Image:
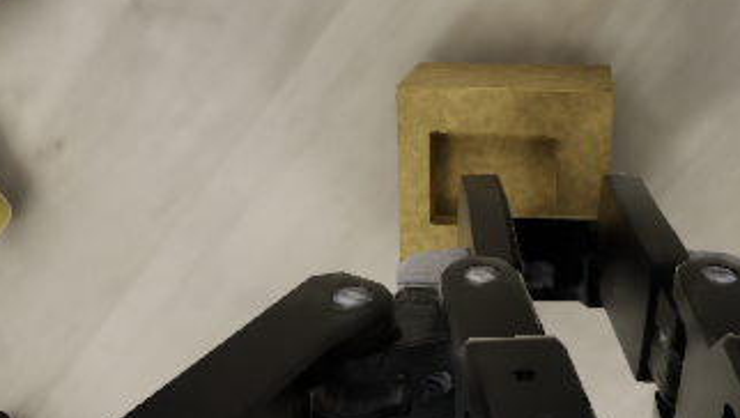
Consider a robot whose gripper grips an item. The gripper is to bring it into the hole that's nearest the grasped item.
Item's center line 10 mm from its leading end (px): (548, 267)
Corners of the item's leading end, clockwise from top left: (481, 213), (599, 214), (596, 300), (479, 299)
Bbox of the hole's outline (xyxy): [428, 131, 558, 231]
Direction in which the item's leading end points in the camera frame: [-0.02, -0.12, 0.99]
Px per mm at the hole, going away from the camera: 4.6
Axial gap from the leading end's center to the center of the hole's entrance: 14.0 mm
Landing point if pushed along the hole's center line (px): (542, 232)
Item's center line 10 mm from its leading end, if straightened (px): (536, 277)

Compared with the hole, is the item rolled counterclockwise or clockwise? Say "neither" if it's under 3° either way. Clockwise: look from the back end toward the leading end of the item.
neither

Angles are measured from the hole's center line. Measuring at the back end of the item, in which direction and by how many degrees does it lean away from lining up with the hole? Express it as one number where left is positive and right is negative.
-10°

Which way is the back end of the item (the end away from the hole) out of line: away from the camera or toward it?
Toward it

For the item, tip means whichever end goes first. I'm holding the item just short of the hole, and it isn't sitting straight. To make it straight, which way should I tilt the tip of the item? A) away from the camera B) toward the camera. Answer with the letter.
B

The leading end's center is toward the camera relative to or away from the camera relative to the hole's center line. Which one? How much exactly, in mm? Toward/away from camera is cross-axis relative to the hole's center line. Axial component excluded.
Away, 8.6 mm

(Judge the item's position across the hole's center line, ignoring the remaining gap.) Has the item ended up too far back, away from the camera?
Yes

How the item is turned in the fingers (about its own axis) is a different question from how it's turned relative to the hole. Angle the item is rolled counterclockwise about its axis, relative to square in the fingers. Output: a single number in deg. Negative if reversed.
0
